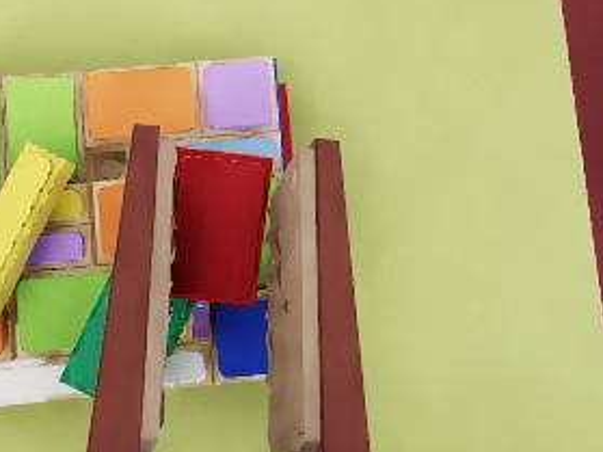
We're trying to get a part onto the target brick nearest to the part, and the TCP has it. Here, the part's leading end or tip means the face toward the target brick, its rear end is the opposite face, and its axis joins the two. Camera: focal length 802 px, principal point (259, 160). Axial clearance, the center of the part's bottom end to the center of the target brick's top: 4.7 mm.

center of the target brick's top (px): (138, 316)
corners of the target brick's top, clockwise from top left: (140, 221), (212, 255), (136, 414), (63, 379)
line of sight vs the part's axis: 8.9°
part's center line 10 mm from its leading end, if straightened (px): (209, 217)
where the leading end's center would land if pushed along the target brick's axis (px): (210, 220)

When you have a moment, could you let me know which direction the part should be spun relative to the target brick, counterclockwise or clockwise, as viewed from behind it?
Clockwise

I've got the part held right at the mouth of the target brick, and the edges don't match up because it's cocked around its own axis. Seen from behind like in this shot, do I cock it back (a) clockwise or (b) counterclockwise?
a

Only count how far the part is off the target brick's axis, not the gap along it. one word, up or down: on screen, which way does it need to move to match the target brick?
down

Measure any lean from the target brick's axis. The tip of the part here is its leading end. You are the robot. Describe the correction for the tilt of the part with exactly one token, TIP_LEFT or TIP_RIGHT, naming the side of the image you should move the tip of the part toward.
TIP_RIGHT

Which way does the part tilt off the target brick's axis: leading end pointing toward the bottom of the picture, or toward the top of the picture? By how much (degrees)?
up, 9.6°

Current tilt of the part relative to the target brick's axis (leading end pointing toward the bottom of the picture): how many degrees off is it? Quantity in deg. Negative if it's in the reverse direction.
-9.6

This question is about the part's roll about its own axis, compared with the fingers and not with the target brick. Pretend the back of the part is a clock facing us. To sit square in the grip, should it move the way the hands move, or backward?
It should move backward, 2.3°.

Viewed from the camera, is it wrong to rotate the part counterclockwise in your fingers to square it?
No
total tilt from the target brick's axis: 11.2°
